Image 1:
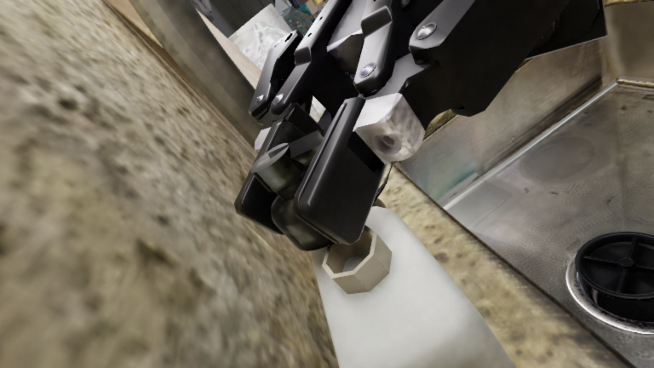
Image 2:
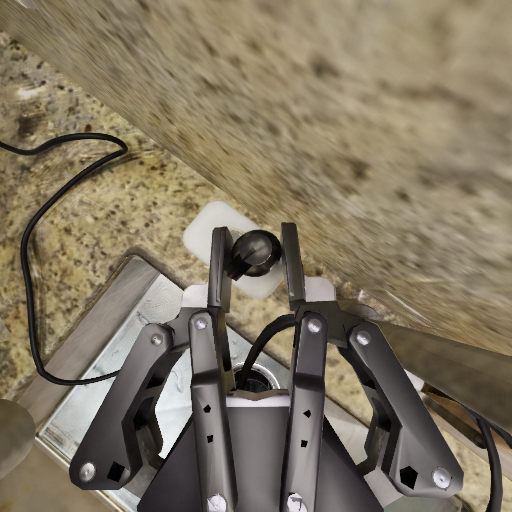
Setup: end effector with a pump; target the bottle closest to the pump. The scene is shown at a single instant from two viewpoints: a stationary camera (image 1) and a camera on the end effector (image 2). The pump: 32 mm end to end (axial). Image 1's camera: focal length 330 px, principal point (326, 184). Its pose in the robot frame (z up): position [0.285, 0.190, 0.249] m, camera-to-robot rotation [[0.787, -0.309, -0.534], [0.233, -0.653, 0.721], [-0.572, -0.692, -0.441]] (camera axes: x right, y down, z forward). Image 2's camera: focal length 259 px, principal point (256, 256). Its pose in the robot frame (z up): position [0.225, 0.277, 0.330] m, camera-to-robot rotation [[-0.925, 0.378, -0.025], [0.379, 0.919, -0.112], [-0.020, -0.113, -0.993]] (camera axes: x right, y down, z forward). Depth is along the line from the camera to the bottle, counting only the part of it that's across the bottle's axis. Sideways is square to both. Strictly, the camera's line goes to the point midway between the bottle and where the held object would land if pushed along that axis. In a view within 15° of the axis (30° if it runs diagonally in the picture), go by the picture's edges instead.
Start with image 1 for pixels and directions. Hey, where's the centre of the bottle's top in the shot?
(348, 250)

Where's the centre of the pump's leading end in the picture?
(326, 224)

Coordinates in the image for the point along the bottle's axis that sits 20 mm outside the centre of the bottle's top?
(309, 206)

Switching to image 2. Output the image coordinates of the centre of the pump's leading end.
(256, 255)

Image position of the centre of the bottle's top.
(233, 244)

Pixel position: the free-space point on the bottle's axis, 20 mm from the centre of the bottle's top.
(228, 237)

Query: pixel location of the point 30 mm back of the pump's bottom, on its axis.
(255, 248)

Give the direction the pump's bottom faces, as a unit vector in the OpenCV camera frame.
[0.02, 0.09, 1.00]

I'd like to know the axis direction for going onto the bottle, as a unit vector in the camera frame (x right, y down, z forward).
[0.02, 0.11, 0.99]

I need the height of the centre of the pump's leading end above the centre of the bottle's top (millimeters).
3.0 mm

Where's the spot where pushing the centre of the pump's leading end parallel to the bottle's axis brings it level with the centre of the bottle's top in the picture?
(256, 255)

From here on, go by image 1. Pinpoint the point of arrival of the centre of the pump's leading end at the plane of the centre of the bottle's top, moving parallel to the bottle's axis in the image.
(331, 230)

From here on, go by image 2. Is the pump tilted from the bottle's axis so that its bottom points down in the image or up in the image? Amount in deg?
Up, 1°

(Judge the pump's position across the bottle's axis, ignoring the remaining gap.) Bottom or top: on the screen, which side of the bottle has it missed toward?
bottom

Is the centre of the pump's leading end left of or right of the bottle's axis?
Right

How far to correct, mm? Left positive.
13.2 mm

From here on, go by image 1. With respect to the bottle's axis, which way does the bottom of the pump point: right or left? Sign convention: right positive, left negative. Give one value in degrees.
-1

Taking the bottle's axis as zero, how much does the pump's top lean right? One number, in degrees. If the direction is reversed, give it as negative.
1
